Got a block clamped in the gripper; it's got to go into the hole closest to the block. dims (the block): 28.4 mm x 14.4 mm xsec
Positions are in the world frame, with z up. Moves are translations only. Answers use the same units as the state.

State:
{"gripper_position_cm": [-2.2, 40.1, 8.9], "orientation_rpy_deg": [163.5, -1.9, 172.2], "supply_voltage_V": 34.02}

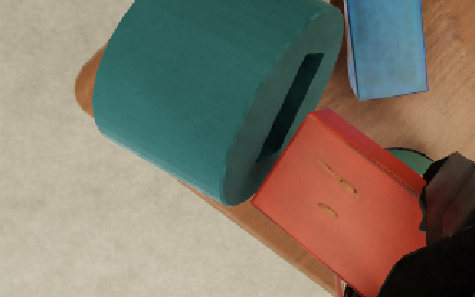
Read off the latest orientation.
[163.5, -1.9, 172.2]
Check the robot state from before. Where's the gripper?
[-2.2, 40.1, 8.9]
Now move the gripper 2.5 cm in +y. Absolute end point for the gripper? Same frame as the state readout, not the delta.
[-2.2, 42.6, 8.9]
